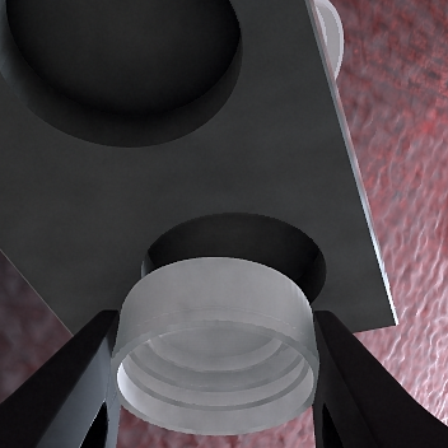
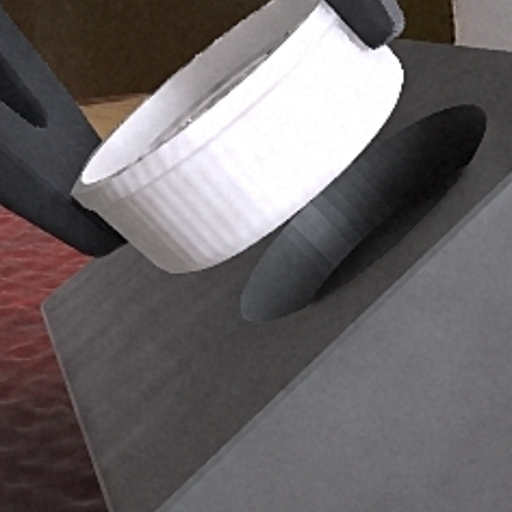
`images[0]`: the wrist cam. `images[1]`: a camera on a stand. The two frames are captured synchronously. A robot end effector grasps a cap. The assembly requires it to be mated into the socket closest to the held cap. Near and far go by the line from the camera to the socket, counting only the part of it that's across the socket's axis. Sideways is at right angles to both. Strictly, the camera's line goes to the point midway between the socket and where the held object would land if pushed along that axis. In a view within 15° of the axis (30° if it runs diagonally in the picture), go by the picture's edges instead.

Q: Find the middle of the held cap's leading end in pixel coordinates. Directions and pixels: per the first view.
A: (216, 313)
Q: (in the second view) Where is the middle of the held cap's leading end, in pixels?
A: (291, 171)
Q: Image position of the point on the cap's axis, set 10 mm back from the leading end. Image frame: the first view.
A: (215, 363)
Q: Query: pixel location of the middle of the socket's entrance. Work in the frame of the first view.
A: (233, 277)
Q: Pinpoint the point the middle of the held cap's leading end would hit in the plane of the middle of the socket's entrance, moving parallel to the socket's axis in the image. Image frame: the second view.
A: (341, 223)
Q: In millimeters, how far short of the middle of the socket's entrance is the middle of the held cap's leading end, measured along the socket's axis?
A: 8.2 mm
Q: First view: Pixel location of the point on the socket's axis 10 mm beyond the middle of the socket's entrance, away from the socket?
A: (234, 322)
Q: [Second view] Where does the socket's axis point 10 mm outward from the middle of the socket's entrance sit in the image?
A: (303, 142)
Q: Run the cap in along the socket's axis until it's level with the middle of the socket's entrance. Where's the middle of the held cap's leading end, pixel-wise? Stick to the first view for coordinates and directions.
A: (217, 276)
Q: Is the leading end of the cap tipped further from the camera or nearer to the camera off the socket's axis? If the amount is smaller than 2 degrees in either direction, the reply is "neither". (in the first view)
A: neither
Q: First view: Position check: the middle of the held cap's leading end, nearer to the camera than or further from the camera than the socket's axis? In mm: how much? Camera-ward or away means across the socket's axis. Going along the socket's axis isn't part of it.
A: 0.3 mm nearer
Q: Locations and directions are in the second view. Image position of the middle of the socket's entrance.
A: (363, 207)
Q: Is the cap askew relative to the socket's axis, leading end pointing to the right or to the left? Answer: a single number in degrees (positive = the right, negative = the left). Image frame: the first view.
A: 0
